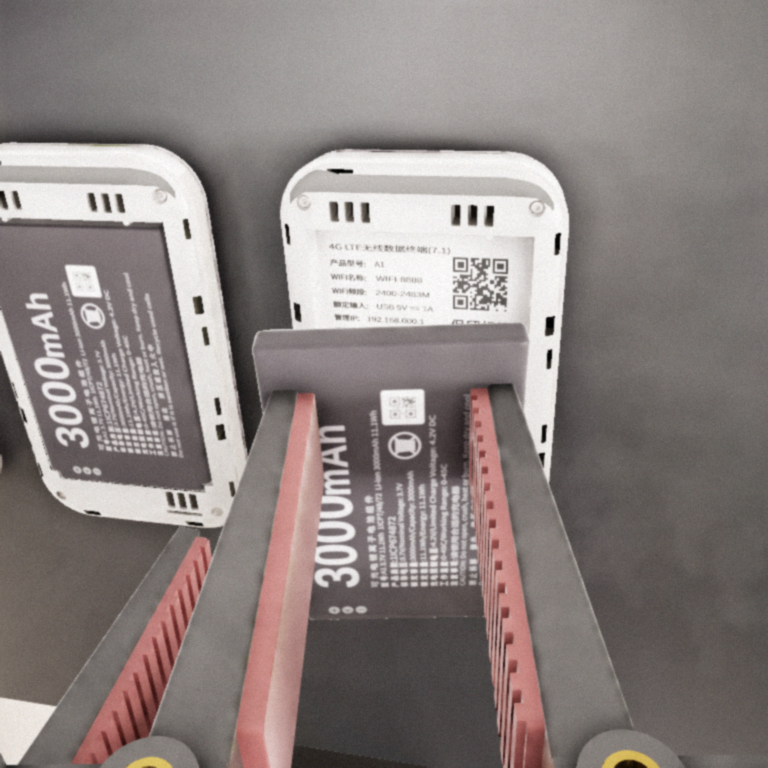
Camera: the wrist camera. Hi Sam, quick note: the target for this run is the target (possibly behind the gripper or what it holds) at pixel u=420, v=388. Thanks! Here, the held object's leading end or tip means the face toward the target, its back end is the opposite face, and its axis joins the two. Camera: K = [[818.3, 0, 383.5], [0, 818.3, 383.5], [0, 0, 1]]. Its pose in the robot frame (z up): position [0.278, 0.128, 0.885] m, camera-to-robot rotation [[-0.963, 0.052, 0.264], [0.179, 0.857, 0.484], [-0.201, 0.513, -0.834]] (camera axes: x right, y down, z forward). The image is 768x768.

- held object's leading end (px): [396, 478]
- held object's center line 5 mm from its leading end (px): [397, 495]
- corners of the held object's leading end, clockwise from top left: [255, 328], [526, 319], [505, 593], [299, 598]
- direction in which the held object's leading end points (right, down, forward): [0.01, -0.61, 0.80]
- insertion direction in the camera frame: [0.20, -0.51, 0.83]
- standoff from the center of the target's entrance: 32 mm
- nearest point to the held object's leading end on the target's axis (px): [395, 467]
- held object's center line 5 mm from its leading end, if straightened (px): [392, 493]
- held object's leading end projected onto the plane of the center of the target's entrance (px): [421, 398]
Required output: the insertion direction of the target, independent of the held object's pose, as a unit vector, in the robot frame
[0.00, 0.00, -1.00]
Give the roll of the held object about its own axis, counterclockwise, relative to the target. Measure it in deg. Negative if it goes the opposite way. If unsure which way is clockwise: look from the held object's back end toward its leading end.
-1
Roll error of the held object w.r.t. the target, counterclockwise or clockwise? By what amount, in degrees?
clockwise, 1°
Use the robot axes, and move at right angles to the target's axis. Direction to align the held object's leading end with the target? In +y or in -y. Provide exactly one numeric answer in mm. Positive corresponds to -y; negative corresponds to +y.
3
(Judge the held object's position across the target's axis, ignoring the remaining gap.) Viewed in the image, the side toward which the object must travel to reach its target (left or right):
Left
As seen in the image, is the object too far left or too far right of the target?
Too far right
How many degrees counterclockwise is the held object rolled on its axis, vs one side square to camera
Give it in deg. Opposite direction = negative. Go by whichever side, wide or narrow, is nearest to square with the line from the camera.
1
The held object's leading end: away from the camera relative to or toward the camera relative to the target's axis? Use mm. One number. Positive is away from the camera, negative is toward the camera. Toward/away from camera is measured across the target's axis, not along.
3
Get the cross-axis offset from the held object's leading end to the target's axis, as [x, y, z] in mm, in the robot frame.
[-0.3, -2.8, 0.0]
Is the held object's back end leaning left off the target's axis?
no
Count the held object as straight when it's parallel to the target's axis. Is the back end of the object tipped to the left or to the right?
right
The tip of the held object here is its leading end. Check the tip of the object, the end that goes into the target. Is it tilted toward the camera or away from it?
Toward the camera
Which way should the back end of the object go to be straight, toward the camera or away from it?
Toward the camera, by 3°.
